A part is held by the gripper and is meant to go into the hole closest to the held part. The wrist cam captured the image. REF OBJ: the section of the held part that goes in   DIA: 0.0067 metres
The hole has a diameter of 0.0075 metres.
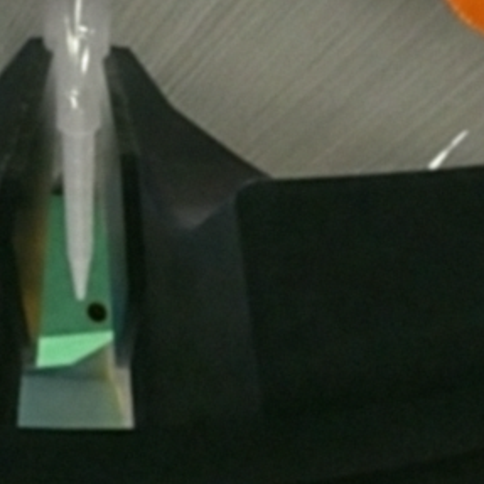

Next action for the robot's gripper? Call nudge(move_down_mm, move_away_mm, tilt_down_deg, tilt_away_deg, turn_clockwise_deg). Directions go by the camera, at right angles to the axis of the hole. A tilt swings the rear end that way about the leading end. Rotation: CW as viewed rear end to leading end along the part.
nudge(8.1, 2.8, 15, 19, 0)
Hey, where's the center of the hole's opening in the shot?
(97, 312)
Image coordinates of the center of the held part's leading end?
(80, 296)
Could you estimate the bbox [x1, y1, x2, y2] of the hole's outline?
[87, 302, 106, 322]
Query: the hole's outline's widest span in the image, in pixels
21
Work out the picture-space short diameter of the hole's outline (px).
18
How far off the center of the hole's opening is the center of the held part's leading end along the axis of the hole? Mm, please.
2 mm
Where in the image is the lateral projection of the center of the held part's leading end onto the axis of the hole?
(100, 310)
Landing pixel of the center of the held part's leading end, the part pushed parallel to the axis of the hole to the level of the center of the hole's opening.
(77, 298)
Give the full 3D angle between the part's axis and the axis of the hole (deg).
24
